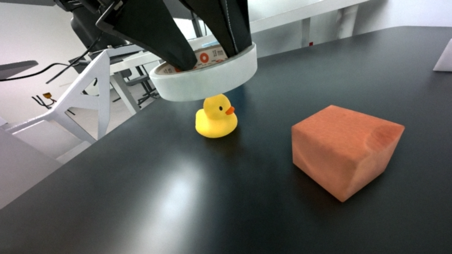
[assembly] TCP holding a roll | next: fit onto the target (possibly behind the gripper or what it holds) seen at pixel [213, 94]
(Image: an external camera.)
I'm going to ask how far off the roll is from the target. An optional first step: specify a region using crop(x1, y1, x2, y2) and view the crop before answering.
crop(150, 10, 290, 150)
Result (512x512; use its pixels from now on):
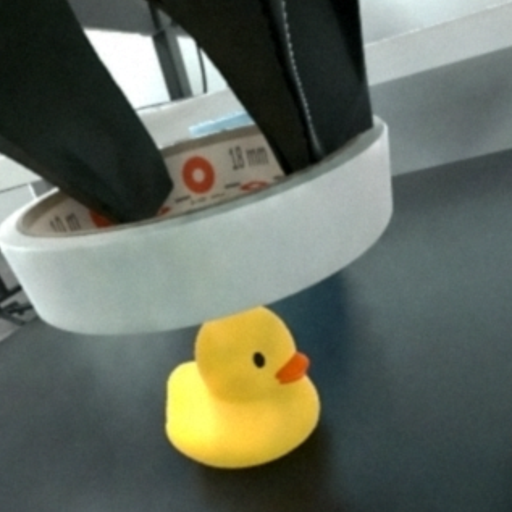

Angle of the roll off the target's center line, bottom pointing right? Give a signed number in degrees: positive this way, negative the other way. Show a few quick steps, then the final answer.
Bottom at (212, 243)
10 mm back along its center line: (199, 202)
If it were straight, that would be at (198, 202)
The difference has a component of 0.7 px right
At about 4.18 px/mm, that's 0.7 / 4.18 = 0.2 mm
Its upper end leans asin(0.2 / 10) = 1° that way, so its bottom points left
So: -1

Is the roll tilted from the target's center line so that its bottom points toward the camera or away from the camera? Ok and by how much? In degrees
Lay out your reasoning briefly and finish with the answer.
If it were straight, the roll would be seen about 78° from end-on
It's seen about 72° from end-on
Its upper end leans 78 - 72 = 6° toward the camera, so its bottom points away from the camera
So: away, 6 degrees
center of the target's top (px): (231, 309)
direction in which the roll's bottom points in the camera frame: [0.21, 0.75, 0.63]
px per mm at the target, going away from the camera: 1.2
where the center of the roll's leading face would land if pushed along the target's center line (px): (232, 308)
